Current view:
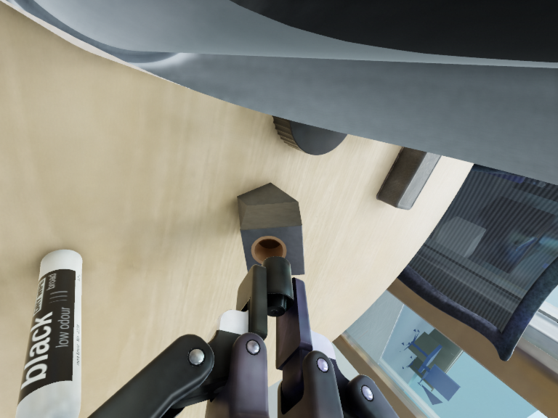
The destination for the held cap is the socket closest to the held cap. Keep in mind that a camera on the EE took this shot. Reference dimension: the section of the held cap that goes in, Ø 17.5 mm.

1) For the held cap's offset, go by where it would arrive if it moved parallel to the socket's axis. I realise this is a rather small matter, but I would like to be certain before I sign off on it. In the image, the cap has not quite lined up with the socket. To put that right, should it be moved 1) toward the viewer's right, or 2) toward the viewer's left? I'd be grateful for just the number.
2

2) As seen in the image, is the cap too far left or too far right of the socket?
Too far right

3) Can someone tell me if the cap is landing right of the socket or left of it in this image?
It's landing right of it.

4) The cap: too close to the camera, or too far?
Too close

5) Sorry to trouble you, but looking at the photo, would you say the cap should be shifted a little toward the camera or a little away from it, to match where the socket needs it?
away

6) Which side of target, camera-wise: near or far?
Near.

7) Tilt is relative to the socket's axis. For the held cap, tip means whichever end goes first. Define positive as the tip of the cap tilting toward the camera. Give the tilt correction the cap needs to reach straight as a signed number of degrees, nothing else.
-13.0

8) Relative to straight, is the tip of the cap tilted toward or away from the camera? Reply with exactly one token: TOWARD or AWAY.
TOWARD
